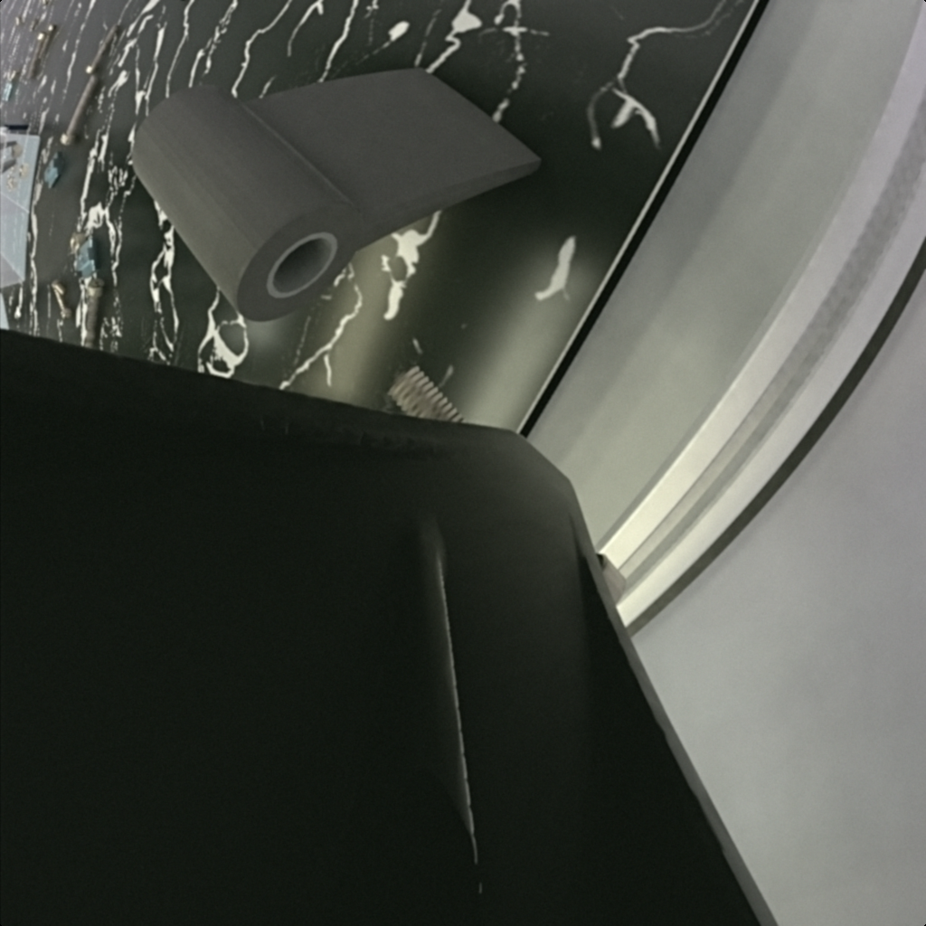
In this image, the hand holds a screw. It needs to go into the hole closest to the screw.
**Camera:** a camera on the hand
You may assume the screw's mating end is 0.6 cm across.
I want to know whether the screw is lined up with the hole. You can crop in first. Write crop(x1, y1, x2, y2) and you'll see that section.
crop(190, 210, 510, 530)
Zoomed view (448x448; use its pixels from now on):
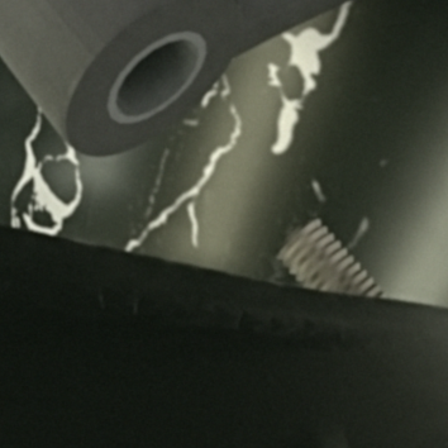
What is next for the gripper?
It's lined up and straight, so push it straight in.
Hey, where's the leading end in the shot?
(294, 235)
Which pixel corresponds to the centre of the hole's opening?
(158, 78)
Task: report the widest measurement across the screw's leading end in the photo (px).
58
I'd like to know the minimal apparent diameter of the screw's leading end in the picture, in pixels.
10
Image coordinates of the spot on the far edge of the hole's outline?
(173, 96)
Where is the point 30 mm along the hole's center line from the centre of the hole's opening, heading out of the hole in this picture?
(325, 267)
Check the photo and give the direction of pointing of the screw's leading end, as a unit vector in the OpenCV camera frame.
[-0.67, -0.74, -0.05]
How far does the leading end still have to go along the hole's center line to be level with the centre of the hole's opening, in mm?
26 mm
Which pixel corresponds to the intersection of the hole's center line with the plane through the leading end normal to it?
(298, 236)
